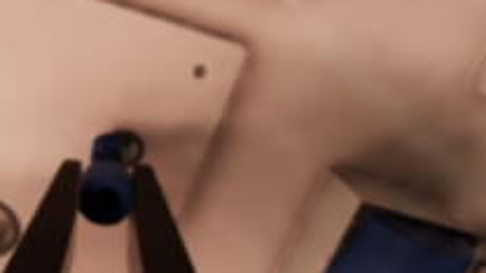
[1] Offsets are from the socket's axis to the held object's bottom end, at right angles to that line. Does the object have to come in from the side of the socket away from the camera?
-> No
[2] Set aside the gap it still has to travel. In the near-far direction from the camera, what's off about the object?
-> It's too near the camera.
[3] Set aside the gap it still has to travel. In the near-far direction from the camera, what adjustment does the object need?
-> Move it farther from the camera.
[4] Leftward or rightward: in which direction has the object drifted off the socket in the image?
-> Leftward
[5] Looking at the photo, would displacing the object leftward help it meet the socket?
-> No
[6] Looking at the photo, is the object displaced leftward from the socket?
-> Yes
